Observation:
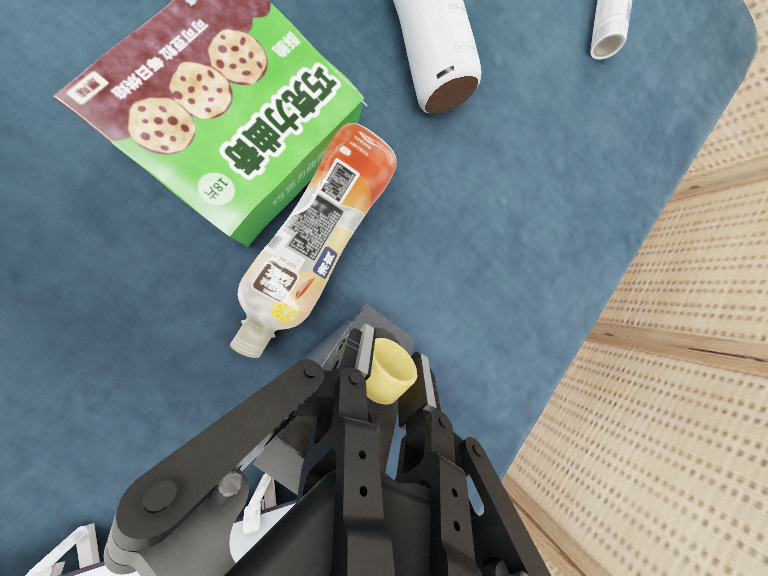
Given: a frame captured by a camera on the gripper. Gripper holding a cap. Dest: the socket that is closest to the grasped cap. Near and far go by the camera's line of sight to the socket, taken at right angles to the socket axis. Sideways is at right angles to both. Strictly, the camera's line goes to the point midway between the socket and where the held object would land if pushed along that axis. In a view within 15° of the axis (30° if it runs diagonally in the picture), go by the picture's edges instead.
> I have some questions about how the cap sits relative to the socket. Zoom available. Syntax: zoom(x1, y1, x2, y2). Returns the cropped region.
zoom(270, 330, 400, 460)
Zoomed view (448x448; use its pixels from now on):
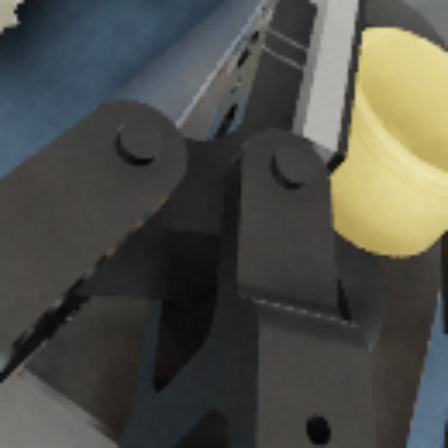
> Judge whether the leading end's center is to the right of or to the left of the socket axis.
left
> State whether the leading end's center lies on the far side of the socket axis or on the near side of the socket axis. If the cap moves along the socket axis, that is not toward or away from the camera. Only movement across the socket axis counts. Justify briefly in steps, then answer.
Leading end at (364, 174), socket at (307, 273)
Gap along the axis ≈ 19.5 mm
Pushed straight in, it lands at (304, 236)
Its miss has a component of 21.7 px to the far side
Scale that way ≈ 4.62 px/mm
Offset = 21.7 / 4.62 = 4.7 mm
Answer: far side
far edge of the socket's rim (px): (354, 224)
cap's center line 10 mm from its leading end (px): (398, 136)
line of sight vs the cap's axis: 51°
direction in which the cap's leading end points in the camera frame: [-0.55, 0.75, 0.38]
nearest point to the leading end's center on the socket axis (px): (370, 211)
